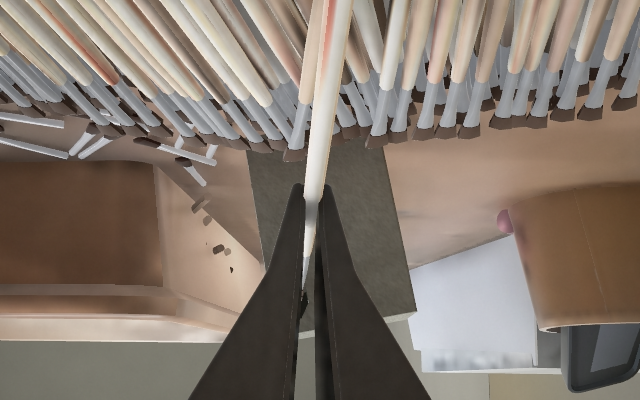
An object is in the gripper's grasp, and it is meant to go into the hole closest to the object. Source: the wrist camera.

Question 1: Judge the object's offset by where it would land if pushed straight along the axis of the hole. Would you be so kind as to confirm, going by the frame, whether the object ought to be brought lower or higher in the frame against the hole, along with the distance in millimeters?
Lower, 2 mm

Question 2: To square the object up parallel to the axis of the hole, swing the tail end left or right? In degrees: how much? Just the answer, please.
Left, 3°

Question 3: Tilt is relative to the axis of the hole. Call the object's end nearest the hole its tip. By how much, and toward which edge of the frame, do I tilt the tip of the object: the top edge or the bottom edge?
9° toward the top edge

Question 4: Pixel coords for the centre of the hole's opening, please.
[298, 302]

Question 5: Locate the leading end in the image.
[300, 292]

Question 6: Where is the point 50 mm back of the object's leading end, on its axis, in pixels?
[307, 240]

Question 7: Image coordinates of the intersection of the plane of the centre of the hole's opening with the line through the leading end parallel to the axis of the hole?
[300, 295]
